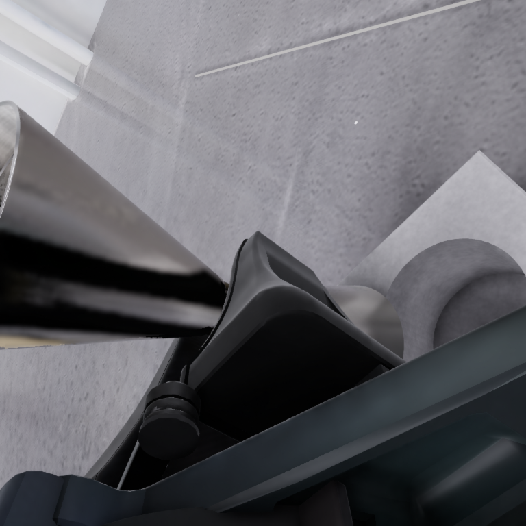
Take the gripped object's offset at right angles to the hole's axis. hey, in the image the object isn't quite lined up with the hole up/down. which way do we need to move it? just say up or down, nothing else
up
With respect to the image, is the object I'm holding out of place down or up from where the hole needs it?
down
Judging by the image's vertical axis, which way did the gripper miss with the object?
Down
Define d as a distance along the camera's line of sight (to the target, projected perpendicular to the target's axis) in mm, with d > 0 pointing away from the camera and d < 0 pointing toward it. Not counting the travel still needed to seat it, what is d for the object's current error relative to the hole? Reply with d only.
25.8
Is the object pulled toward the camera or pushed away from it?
pushed
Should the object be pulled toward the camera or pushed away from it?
pulled
